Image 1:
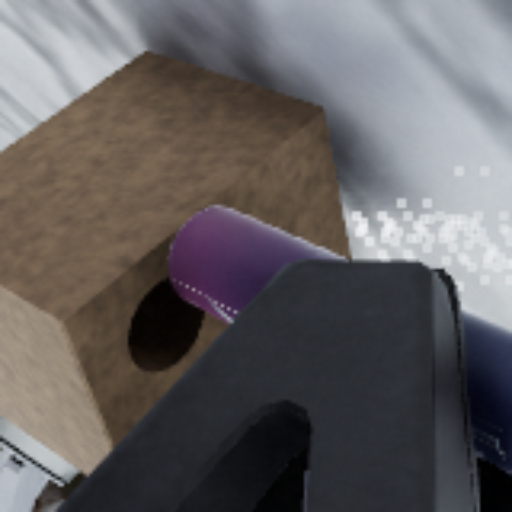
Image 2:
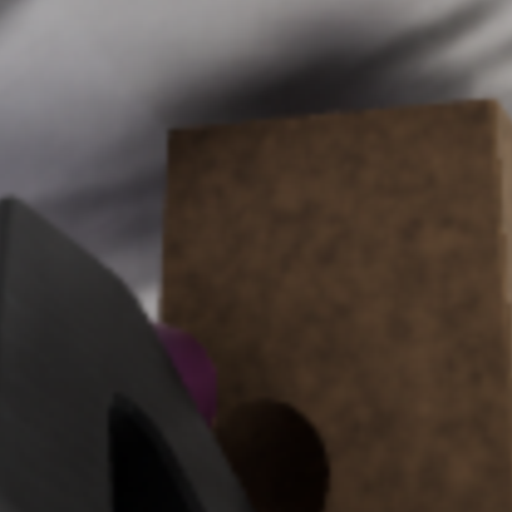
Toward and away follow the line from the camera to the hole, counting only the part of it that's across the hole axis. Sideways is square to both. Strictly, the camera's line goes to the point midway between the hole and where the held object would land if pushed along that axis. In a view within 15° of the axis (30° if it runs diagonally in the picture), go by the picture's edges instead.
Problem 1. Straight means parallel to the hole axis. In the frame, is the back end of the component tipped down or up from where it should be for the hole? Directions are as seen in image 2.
down
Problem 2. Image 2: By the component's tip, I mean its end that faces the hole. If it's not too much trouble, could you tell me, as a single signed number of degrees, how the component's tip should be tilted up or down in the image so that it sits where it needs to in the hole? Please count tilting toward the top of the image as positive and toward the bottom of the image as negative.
-7°
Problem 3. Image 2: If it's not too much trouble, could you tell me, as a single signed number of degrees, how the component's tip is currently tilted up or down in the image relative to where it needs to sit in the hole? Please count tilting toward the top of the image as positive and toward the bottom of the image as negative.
+7°
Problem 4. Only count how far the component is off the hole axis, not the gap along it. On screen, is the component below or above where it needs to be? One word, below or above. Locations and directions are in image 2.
above
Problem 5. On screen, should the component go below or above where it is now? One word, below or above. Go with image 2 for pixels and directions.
below
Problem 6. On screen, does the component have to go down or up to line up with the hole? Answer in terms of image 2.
Down
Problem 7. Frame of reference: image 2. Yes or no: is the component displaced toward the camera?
No
